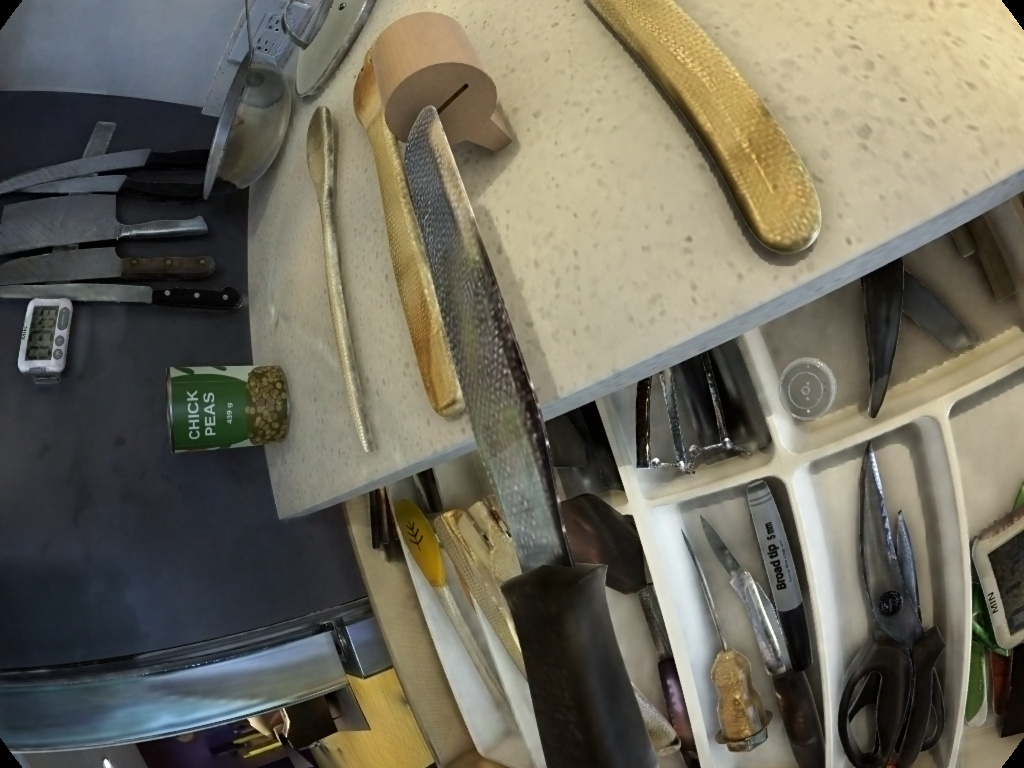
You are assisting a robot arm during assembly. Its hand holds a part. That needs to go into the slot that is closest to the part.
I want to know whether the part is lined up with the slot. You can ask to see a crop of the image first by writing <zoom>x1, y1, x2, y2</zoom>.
<zoom>260, 10, 590, 340</zoom>
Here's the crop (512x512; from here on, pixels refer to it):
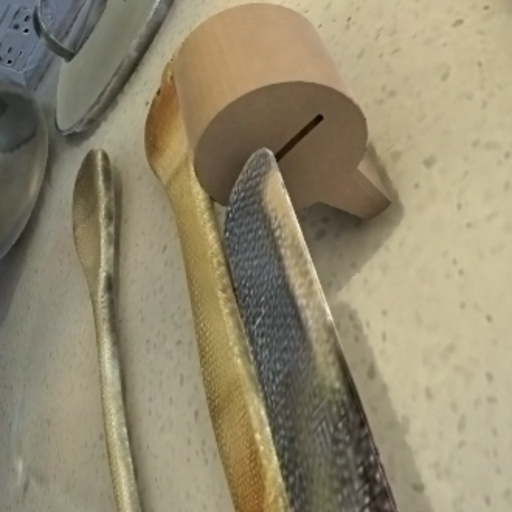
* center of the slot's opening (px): [282, 152]
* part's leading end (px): [240, 175]
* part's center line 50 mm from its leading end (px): [278, 309]
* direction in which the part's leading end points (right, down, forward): [-0.29, -0.90, 0.34]
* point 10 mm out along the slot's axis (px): [291, 176]
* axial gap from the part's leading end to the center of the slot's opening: 3.4 mm
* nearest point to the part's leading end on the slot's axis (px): [285, 160]
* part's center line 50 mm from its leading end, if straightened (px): [286, 326]
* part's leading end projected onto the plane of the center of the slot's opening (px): [238, 167]
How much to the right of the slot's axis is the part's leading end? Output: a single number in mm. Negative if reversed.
-11.4
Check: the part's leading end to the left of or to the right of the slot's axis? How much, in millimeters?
left, 11.4 mm
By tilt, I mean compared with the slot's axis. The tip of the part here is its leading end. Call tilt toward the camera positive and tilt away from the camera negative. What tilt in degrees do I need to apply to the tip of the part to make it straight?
+6.5°
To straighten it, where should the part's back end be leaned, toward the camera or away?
It should be leaned away from the camera.
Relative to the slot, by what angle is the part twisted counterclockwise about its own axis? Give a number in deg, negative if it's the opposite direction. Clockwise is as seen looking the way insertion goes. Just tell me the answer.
16.2
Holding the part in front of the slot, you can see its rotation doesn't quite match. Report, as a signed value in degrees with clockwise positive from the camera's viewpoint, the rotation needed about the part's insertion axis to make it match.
+16.2 degrees
